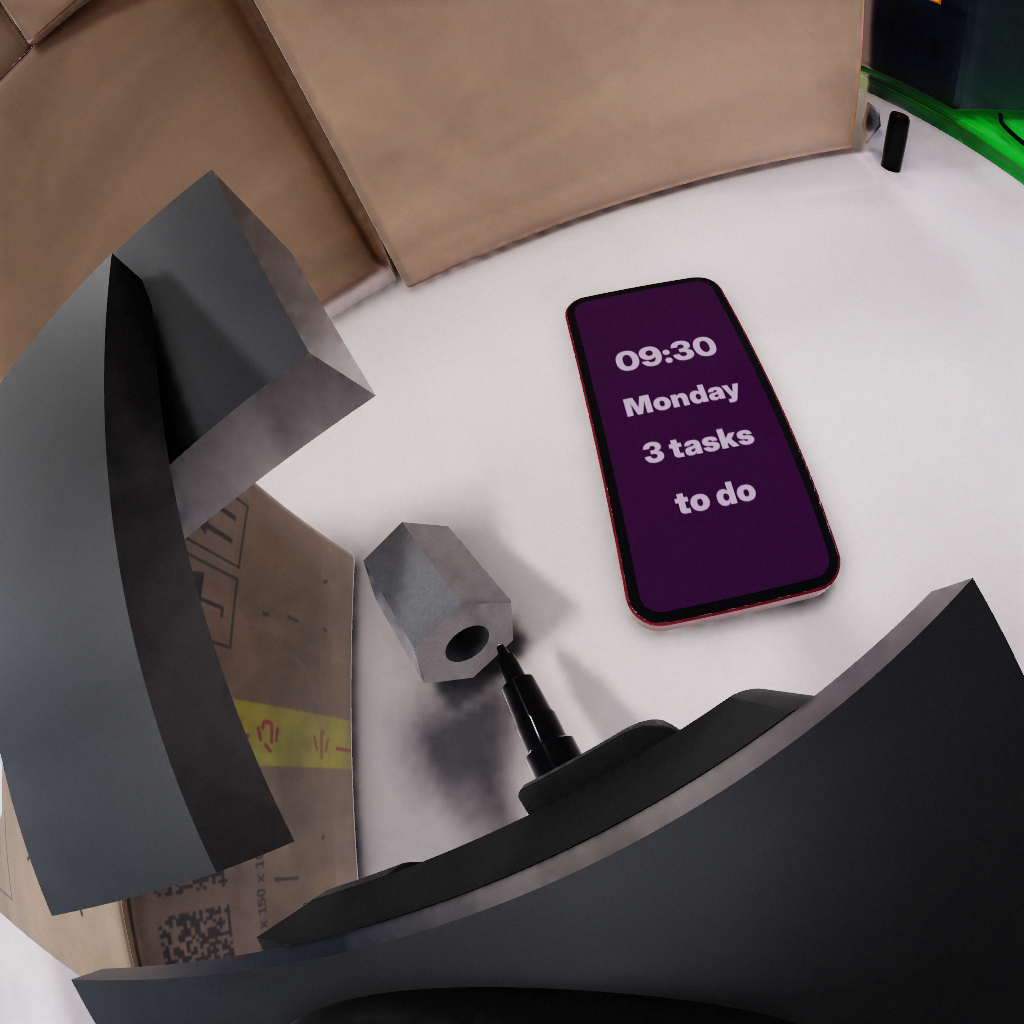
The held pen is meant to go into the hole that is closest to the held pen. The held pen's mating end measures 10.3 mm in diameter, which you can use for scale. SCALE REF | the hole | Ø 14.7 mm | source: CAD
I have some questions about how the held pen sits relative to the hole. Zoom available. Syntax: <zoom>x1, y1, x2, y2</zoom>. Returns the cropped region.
<zoom>430, 590, 610, 770</zoom>
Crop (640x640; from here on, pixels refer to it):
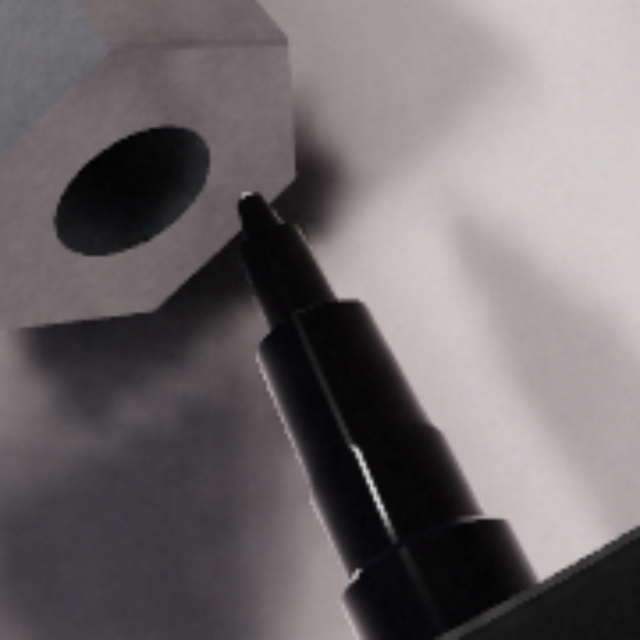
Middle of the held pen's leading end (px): [245, 191]
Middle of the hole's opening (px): [133, 192]
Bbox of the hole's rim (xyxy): [54, 126, 210, 255]
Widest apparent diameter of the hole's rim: 176 px
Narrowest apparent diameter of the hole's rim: 101 px
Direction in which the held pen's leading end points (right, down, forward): [-0.38, -0.63, 0.68]
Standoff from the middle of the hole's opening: 0.29 cm
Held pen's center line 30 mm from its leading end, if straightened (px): [448, 447]
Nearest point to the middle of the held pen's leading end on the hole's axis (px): [150, 215]
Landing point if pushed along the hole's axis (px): [228, 169]
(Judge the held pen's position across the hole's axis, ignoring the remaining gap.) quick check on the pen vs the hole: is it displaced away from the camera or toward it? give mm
away from the camera, 5.6 mm
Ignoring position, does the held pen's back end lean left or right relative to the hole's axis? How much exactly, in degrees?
Left, 11°
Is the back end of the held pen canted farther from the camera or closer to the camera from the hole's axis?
Farther
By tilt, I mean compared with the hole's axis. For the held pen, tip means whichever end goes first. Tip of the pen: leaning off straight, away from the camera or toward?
Toward
